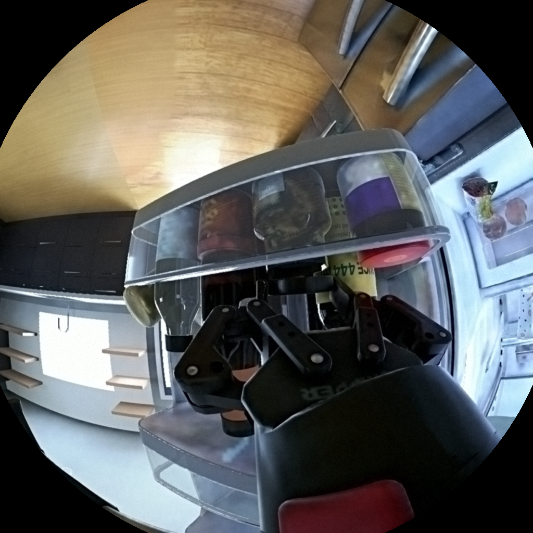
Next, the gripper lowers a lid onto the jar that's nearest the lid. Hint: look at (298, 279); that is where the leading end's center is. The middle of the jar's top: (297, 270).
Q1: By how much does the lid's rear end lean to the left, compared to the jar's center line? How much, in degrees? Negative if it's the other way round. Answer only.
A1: 1
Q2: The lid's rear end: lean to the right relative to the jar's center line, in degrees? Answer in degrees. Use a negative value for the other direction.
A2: -1
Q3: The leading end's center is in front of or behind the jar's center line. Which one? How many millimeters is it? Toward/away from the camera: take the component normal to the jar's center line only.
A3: Hard to tell from this view: somewhere between 9.0 mm in front and 8.0 mm behind. I'd look again from closer, or from another side.
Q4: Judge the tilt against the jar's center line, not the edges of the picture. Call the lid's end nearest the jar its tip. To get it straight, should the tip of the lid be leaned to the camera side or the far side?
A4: Lean it 8° to the far side.
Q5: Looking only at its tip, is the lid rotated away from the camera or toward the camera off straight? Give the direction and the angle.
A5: Toward the camera, 8°
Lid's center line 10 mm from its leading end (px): (298, 290)
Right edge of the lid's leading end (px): (332, 276)
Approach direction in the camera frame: [-0.05, -0.97, 0.24]
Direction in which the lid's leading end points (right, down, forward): [-0.06, -0.99, 0.11]
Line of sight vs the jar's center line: 78 degrees
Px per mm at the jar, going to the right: 1.2
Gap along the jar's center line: 6.8 mm
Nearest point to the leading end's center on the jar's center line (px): (298, 278)
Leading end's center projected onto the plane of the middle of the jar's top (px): (297, 271)
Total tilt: 8 degrees
